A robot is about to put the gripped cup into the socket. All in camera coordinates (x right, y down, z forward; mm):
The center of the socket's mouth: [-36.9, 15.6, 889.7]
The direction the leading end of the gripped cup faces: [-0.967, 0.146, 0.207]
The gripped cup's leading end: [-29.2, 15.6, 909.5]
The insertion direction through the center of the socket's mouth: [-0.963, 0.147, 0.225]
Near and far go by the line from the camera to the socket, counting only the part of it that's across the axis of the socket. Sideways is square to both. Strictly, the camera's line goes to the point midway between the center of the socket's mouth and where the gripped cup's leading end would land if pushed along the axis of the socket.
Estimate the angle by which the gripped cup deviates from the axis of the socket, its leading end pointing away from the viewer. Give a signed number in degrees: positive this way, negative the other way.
-1

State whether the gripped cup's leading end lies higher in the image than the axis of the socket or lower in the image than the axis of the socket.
lower

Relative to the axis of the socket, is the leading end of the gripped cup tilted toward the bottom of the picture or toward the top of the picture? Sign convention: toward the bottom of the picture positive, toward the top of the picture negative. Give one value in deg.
0

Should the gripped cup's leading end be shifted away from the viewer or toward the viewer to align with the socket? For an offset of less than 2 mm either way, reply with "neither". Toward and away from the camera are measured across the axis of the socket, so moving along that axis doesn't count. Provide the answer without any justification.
toward
